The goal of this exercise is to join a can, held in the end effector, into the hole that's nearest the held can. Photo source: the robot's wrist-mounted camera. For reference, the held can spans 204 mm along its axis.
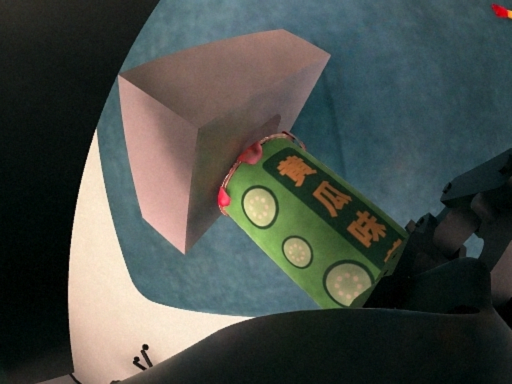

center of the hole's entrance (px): [251, 157]
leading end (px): [259, 176]
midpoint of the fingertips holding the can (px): [382, 277]
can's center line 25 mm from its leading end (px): [286, 199]
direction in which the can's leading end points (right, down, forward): [-0.66, -0.61, 0.43]
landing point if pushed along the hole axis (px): [244, 164]
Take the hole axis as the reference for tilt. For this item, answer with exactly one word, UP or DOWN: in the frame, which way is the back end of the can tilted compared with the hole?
DOWN
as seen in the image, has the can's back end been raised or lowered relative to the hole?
it's been lowered.
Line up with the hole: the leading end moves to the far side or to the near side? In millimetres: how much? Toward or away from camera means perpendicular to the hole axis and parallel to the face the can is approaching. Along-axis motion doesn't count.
Can't tell exactly from this view: somewhere between 0.0 mm and 15.0 mm to the far side. I'd look again from closer, or from another side.
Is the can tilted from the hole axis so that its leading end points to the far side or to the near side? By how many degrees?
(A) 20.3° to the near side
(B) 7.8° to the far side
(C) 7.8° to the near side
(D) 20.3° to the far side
D
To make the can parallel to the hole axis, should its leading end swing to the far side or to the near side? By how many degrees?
20.3° to the near side
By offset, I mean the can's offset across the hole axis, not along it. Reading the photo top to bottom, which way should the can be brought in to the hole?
Toward the top
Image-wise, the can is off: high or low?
Low
